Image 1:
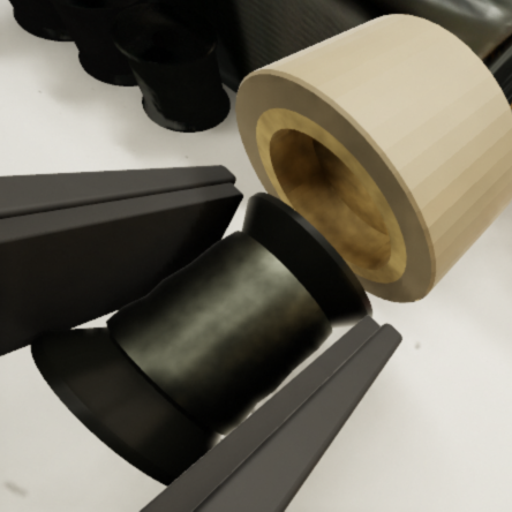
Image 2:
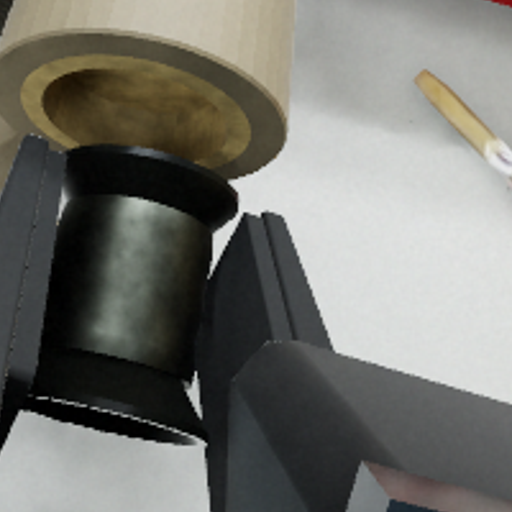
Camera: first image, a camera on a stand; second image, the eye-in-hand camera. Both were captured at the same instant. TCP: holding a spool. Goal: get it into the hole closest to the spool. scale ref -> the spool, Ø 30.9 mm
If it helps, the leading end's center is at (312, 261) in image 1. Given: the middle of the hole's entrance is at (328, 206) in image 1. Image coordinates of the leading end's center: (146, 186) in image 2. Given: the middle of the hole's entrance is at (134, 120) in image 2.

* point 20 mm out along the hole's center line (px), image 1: (236, 274)
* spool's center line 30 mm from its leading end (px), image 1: (154, 391)
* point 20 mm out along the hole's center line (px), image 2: (108, 238)
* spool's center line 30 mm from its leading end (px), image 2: (103, 388)
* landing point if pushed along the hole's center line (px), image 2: (155, 139)
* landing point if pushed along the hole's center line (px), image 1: (345, 234)

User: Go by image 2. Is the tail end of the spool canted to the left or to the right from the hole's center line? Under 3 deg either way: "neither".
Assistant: neither

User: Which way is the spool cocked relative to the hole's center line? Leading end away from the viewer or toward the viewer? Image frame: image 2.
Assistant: toward

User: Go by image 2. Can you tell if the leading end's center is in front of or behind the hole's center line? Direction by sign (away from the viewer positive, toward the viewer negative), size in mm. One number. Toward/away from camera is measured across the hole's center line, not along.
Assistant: 5
